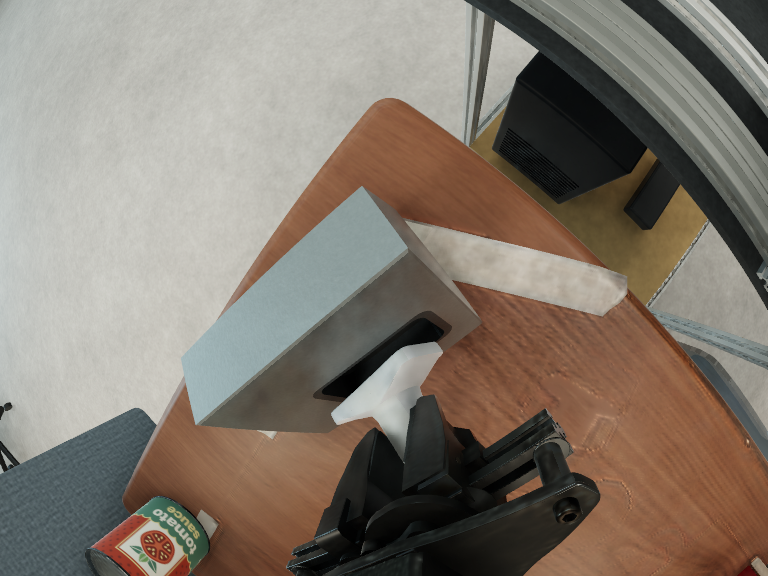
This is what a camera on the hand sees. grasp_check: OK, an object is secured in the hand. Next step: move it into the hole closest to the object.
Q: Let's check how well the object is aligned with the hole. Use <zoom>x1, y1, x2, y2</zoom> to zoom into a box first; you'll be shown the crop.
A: <zoom>250, 240, 470, 460</zoom>
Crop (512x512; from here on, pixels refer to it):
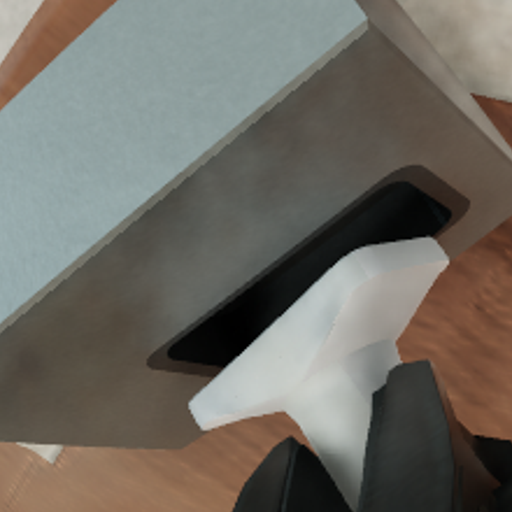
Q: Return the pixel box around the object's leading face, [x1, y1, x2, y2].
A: [177, 232, 441, 409]
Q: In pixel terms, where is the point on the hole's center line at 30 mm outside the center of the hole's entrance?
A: (397,436)
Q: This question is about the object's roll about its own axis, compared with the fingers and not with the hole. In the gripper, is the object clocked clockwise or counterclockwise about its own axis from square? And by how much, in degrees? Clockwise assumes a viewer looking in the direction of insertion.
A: Counterclockwise, 12°
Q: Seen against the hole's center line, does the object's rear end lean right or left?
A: Right
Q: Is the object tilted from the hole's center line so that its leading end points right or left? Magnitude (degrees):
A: Left, 3°
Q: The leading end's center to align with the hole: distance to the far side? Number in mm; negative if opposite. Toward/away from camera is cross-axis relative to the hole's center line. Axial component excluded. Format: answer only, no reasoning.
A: -1
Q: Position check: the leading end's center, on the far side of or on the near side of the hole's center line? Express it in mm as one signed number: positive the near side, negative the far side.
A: -1
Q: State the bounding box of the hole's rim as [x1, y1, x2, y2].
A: [155, 174, 459, 370]
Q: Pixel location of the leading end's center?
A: (307,324)
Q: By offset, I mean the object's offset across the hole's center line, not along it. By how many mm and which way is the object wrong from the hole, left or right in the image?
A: 4 mm left
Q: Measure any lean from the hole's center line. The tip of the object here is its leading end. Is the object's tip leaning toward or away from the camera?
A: It's leaning toward the camera.
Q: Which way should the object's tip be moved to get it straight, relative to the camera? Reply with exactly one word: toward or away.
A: away
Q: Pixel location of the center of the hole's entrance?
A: (312,286)
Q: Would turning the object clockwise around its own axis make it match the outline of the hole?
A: Yes
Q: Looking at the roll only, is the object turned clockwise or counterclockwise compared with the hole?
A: Counterclockwise
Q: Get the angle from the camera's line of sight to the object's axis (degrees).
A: 75°
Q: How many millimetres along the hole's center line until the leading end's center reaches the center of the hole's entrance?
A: 6 mm
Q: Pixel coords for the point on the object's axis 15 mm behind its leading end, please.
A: (354,399)
